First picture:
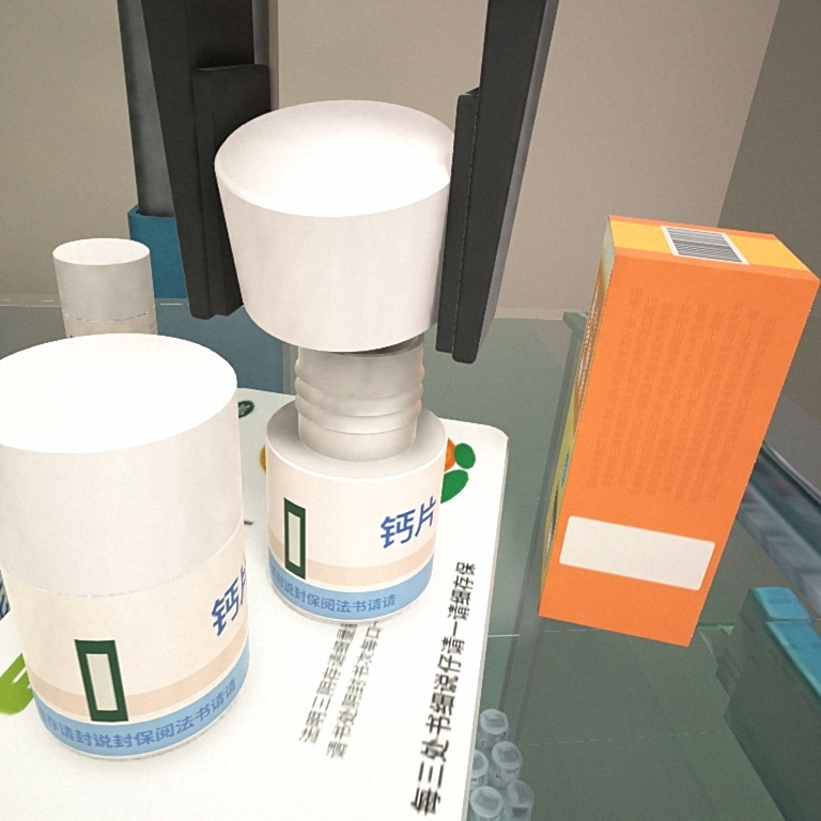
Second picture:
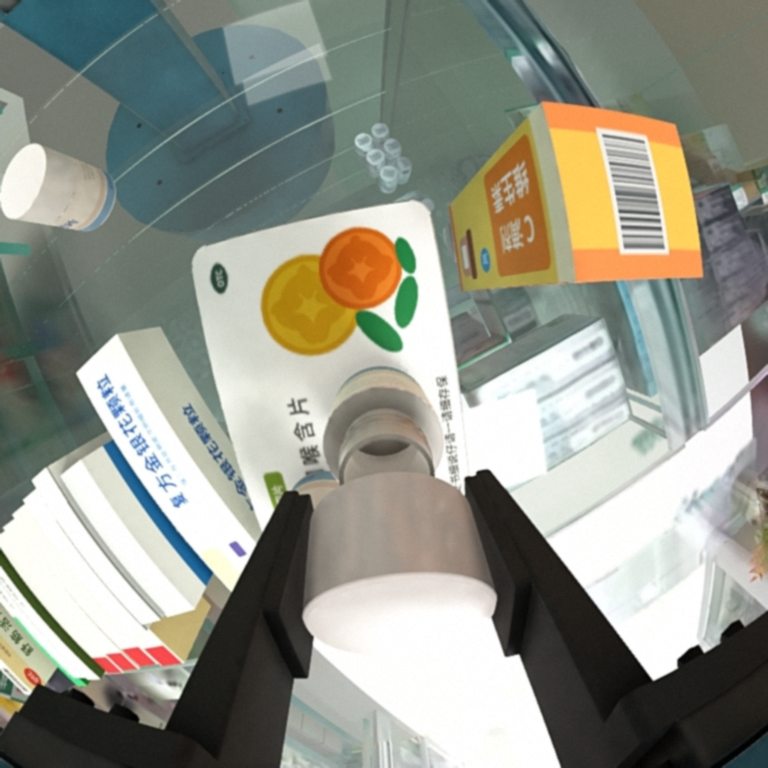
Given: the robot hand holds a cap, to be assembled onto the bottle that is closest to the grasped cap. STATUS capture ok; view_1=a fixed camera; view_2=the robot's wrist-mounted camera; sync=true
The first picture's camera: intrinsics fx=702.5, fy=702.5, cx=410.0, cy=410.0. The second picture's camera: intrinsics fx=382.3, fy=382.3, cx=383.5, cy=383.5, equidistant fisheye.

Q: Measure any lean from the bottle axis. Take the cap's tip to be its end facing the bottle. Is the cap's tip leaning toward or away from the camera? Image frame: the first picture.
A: It's leaning away from the camera.
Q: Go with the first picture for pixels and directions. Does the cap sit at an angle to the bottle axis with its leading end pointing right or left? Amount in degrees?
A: 5° right
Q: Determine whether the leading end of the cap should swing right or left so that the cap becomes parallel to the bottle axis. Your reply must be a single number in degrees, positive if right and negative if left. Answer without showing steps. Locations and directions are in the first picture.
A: -5
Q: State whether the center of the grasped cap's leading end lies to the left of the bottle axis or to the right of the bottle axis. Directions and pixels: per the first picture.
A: left
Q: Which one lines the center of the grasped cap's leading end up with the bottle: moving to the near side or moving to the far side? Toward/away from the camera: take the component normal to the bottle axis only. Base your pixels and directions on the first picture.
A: far side
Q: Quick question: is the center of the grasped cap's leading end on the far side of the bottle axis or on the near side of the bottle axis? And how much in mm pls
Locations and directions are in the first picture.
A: 7.7 mm to the near side
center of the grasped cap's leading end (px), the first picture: (350, 283)
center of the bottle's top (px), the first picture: (361, 331)
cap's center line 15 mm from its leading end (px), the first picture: (345, 211)
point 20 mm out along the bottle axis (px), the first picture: (366, 234)
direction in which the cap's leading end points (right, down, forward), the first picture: [0.00, 0.71, 0.71]
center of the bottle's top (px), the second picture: (387, 478)
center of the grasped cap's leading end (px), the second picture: (391, 529)
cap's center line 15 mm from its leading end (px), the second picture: (397, 580)
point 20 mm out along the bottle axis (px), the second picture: (390, 518)
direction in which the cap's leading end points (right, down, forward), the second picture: [-0.06, -0.50, 0.87]
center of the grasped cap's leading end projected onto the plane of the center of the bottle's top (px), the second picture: (389, 504)
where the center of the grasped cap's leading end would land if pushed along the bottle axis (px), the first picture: (348, 345)
